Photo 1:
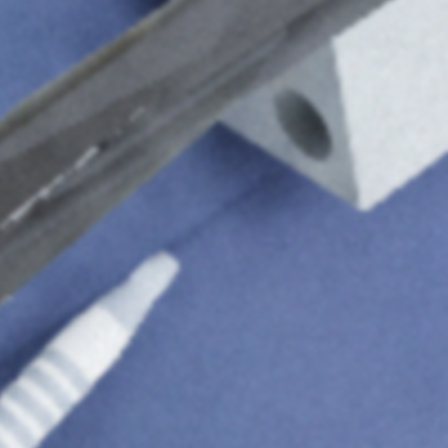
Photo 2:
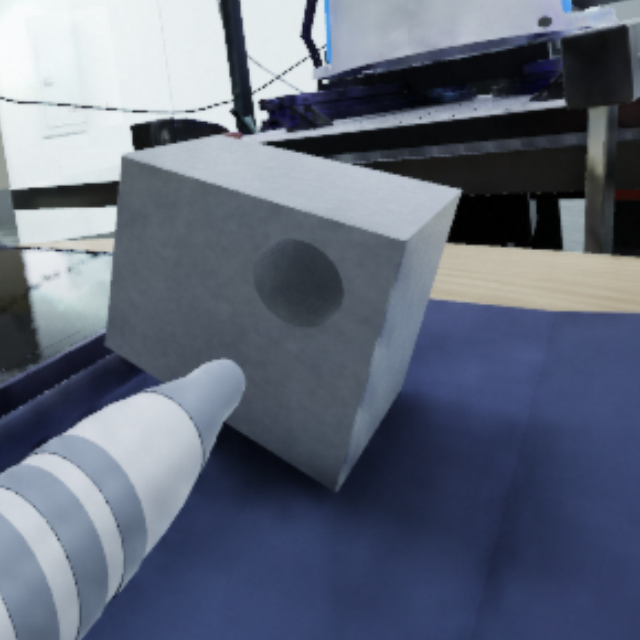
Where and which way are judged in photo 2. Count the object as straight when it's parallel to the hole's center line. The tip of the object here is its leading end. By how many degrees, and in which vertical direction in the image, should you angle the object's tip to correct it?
8° up
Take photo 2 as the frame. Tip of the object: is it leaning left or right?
Left.
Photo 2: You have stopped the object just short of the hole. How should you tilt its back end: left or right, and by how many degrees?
Left, 7°
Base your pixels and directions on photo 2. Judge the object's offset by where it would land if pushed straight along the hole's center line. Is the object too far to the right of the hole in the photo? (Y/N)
Y
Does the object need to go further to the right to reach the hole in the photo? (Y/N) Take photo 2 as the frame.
N
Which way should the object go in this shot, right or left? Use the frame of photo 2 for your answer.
It should go left.
